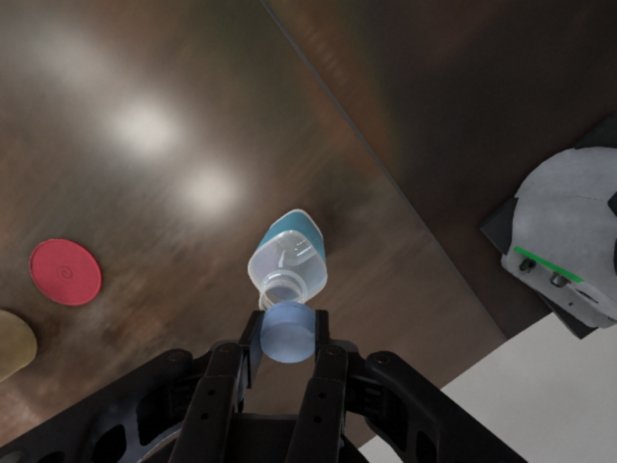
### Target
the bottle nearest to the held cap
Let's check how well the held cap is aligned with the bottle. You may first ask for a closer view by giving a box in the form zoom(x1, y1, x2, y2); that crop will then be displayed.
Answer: zoom(230, 250, 340, 360)
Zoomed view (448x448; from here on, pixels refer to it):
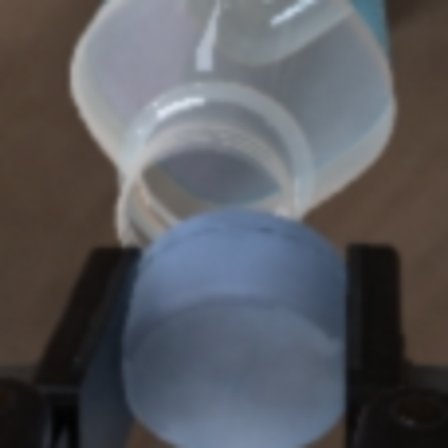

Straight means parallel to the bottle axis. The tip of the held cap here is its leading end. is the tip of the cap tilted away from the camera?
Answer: no

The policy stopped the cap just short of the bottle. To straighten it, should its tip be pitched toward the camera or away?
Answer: Its tip should be pitched away from the camera.

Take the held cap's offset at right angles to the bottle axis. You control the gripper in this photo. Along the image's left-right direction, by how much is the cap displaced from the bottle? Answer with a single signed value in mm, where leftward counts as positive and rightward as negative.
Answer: -7 mm

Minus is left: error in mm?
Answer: 7 mm

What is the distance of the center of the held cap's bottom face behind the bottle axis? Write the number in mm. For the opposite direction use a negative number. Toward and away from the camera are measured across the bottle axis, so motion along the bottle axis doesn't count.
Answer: +1

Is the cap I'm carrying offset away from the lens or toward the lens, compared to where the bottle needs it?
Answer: It's offset away from the lens.

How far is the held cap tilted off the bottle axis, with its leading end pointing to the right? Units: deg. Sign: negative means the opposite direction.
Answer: -2
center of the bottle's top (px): (204, 224)
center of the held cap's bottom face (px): (244, 294)
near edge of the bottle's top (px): (218, 144)
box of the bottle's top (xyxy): [116, 143, 292, 302]
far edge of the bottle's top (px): (191, 302)
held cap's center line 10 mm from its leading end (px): (238, 349)
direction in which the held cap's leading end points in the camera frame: [0.02, -0.44, 0.90]
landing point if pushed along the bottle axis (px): (251, 241)
